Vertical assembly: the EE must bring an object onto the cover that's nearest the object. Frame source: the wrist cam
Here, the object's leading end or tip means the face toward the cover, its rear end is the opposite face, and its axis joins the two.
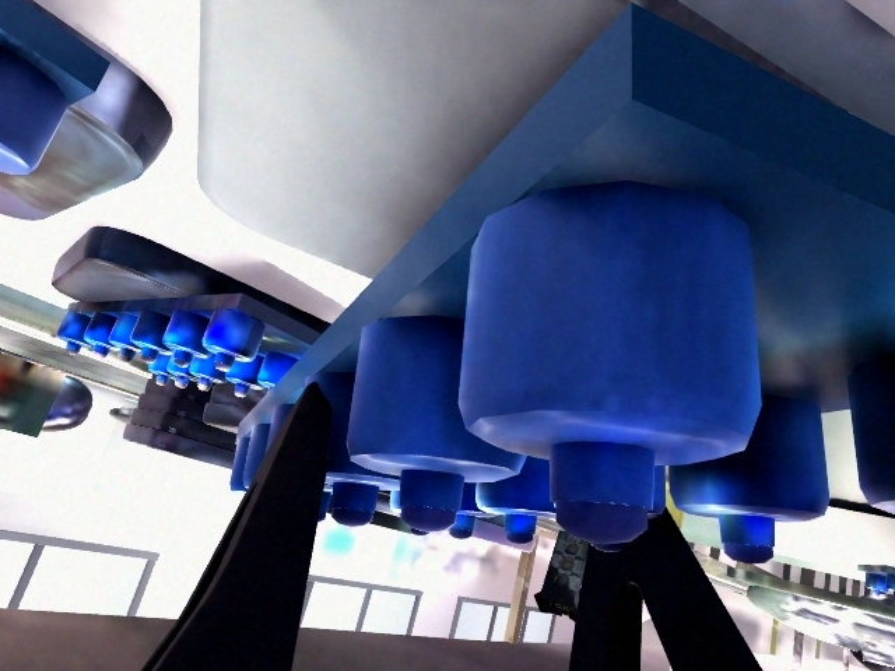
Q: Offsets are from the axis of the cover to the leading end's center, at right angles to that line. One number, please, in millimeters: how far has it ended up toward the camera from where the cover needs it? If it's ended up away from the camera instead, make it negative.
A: -6.4 mm

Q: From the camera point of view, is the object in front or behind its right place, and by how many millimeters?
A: Behind, 6.4 mm

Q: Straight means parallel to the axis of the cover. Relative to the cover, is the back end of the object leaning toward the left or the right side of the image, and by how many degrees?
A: Toward the right side, 10 degrees

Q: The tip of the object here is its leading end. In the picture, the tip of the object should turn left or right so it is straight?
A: right

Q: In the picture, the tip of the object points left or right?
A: left

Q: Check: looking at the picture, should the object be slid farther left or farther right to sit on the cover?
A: Farther left

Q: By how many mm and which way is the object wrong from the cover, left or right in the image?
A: 1.3 mm right

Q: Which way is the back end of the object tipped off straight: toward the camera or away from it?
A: The back end is tipped toward the camera.

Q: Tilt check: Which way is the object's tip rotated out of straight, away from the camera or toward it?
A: The tip is rotated 2° away from the camera.
